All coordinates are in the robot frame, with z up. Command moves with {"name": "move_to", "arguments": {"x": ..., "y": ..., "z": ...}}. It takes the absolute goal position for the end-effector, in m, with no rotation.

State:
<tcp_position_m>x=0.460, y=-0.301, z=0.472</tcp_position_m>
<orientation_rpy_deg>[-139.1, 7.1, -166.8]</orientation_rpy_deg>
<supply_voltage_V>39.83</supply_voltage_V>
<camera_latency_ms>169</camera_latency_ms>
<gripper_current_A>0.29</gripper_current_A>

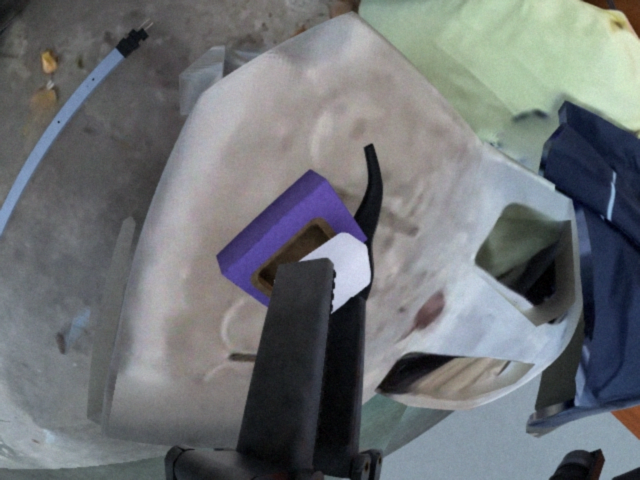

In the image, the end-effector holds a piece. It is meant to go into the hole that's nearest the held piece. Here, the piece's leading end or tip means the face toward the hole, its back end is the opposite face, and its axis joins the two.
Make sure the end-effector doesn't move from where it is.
{"name": "move_to", "arguments": {"x": 0.460, "y": -0.301, "z": 0.472}}
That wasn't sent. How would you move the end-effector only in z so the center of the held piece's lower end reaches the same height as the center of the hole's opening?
{"name": "move_to", "arguments": {"x": 0.460, "y": -0.301, "z": 0.453}}
